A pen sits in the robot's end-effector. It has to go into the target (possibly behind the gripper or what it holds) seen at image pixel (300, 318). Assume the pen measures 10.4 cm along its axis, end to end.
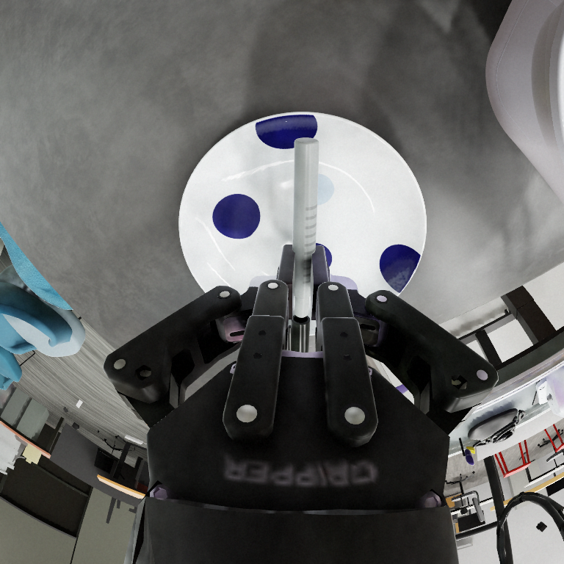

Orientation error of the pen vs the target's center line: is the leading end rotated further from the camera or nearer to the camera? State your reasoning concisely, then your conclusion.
If it were straight, the pen would be seen about 57° from end-on
It's seen about 41° from end-on
Its tail end leans 57 - 41 = 16° nearer to the camera, so its leading end points further from the camera
Answer: Further

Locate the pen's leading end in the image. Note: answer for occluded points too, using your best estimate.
[301, 312]

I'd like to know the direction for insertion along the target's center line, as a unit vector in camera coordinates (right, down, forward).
[0.00, 0.89, 0.45]

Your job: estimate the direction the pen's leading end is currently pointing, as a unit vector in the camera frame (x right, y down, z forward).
[0.02, 0.73, 0.68]

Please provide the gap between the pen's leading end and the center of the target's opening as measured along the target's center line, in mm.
5.0

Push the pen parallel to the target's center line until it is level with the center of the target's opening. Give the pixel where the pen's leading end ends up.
[301, 319]
